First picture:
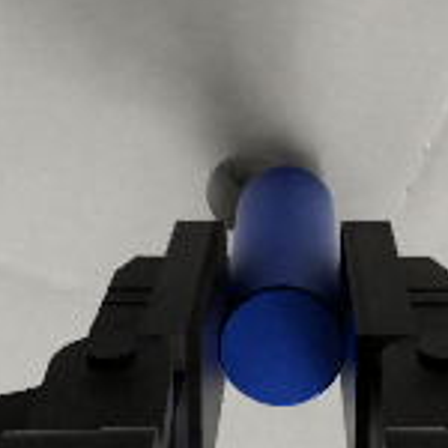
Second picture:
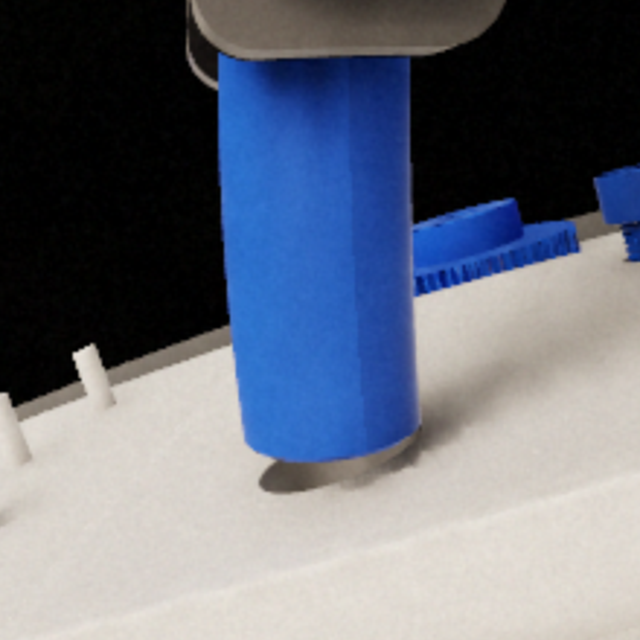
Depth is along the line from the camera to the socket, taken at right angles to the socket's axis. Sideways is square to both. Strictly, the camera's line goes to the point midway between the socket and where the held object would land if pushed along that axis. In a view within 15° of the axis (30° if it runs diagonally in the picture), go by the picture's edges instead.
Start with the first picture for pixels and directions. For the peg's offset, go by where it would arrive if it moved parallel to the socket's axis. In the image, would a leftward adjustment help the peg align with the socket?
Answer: Yes

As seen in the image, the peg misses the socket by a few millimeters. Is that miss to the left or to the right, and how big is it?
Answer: To the right, 5.5 mm

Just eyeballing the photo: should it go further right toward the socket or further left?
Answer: It should go further left.

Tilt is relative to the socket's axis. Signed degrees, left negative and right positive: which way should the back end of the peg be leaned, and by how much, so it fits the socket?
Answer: -2°

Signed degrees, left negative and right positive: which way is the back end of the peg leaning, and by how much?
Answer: +2°

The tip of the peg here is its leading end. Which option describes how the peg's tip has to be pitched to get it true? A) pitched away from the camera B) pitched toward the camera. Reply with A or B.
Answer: B

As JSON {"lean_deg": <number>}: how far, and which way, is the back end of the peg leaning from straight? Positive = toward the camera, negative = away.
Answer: {"lean_deg": 14}
